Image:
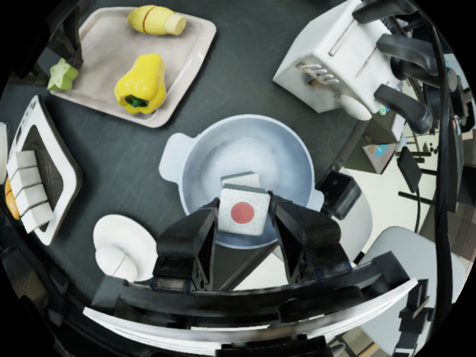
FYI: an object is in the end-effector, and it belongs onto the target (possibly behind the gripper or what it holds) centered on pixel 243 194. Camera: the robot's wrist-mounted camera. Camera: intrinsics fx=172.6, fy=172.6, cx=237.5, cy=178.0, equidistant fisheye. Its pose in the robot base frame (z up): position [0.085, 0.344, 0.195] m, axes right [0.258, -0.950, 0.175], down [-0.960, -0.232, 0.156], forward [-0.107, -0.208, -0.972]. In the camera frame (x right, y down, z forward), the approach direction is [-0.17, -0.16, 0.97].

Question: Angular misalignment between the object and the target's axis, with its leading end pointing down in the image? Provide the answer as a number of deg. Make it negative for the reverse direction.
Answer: -0.2

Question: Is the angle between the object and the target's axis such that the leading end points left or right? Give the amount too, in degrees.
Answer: right, 9.0°

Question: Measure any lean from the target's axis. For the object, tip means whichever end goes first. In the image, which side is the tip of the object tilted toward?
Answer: Right

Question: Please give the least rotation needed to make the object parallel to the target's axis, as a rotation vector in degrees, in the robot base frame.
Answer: [9, 3, 0]

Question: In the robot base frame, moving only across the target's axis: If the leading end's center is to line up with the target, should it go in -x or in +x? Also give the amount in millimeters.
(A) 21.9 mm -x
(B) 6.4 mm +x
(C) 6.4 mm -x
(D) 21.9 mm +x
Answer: B

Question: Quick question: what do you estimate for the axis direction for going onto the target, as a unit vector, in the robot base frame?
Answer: [0.00, 0.00, -1.00]

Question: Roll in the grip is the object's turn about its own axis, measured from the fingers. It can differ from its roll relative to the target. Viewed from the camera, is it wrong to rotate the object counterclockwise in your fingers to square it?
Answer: No

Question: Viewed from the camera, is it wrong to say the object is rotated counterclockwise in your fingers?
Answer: Yes

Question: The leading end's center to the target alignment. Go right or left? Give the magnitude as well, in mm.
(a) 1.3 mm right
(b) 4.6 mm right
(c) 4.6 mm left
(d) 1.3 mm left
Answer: b

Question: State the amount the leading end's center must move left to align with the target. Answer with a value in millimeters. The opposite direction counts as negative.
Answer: -4.6

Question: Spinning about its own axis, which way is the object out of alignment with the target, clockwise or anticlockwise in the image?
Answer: It's out clockwise.

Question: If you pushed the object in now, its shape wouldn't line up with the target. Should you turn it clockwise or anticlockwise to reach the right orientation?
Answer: Turn it anticlockwise.

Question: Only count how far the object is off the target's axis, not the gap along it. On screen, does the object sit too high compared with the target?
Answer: No

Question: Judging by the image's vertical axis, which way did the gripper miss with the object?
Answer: Down

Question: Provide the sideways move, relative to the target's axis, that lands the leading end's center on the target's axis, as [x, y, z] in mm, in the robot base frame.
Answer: [6.4, -3.0, 0.0]
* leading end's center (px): (241, 204)
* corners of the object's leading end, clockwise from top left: (223, 182), (265, 188), (258, 225), (218, 220)
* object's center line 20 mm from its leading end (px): (242, 212)
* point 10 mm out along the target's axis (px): (245, 196)
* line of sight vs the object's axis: 18.3°
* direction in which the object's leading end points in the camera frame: [-0.02, -0.16, 0.99]
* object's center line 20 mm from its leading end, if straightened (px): (246, 212)
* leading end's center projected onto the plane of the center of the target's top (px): (238, 199)
